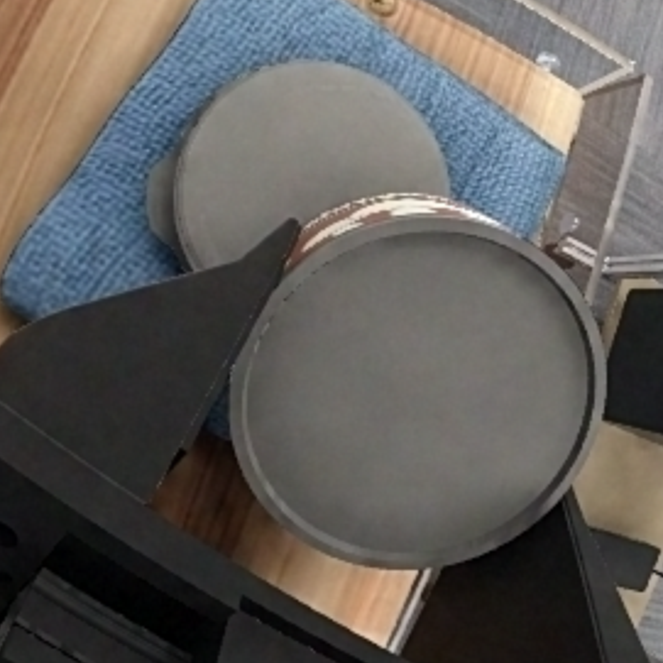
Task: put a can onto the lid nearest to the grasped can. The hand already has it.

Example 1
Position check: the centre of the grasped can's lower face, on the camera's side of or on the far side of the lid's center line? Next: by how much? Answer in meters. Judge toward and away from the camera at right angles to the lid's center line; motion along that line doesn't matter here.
far side, 0.008 m
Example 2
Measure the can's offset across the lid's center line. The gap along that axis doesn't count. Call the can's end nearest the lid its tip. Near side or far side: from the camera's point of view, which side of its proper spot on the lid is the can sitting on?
Far side
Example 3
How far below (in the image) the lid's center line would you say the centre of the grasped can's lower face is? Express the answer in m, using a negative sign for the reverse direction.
+0.035
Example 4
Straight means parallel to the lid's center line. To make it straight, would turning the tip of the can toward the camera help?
Yes
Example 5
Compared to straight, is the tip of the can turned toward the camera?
No
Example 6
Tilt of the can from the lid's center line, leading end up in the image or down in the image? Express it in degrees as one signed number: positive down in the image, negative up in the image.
-14
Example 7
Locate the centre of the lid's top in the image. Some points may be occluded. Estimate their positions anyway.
(322, 195)
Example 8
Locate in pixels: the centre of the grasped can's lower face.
(398, 350)
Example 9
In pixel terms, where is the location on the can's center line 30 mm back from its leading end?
(425, 411)
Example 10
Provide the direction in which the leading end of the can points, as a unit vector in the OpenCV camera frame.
[-0.06, -0.31, 0.95]
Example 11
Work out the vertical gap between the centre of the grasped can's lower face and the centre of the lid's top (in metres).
0.013 m
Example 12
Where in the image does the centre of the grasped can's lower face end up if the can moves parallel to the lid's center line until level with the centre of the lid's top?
(377, 347)
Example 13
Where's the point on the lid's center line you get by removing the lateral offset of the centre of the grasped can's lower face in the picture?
(338, 185)
